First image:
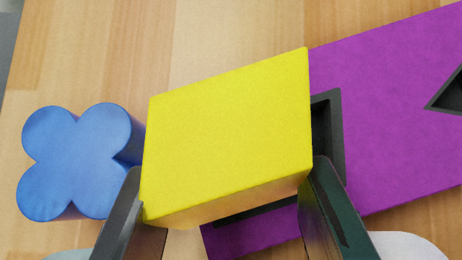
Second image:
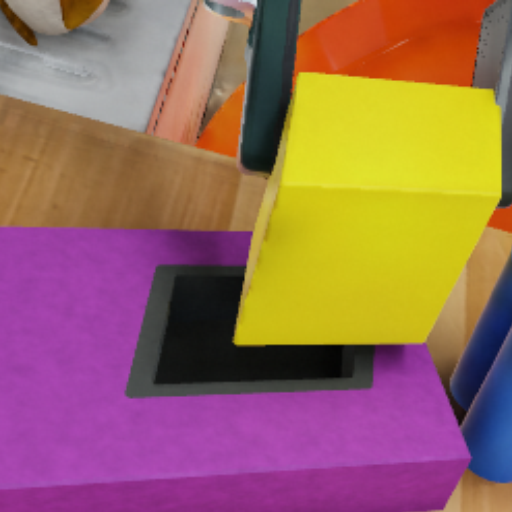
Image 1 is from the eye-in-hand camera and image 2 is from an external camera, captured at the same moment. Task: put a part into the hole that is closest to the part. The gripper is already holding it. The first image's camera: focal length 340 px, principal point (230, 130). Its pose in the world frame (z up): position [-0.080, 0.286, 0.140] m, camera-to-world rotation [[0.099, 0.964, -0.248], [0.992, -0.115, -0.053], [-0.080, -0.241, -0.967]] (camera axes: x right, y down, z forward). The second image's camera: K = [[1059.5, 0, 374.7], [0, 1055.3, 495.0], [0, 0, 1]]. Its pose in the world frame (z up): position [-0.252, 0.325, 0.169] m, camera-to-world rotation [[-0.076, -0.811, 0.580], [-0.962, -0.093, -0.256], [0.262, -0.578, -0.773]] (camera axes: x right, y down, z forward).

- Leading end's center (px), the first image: (241, 167)
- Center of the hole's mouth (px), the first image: (278, 155)
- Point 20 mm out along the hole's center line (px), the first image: (282, 144)
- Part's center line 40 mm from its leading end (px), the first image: (225, 132)
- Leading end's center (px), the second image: (337, 291)
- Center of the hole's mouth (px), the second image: (263, 326)
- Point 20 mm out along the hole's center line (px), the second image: (282, 251)
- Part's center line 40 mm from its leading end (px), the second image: (400, 133)
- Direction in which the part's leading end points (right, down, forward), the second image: [-0.29, 0.52, 0.80]
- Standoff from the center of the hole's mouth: 8 mm
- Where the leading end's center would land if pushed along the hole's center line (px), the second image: (327, 321)
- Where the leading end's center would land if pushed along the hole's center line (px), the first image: (242, 170)
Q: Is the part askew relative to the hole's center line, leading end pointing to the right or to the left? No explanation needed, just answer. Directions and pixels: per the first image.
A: Right
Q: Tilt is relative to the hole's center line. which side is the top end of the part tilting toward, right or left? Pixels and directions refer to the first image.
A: left
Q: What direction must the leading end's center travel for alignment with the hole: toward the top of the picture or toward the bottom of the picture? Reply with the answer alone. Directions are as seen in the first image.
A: Up
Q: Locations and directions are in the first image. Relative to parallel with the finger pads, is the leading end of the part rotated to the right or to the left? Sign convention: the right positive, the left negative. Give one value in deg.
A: 4.8
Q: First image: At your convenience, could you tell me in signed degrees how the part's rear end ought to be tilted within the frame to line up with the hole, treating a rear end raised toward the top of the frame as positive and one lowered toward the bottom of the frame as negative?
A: -3.7°
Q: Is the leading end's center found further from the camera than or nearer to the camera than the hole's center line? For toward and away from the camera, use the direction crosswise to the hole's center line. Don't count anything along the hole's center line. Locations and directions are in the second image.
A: Further
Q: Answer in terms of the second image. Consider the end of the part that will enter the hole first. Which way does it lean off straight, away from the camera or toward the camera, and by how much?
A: Away from the camera, 3.4°
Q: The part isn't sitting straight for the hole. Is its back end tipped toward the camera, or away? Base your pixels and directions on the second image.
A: Toward
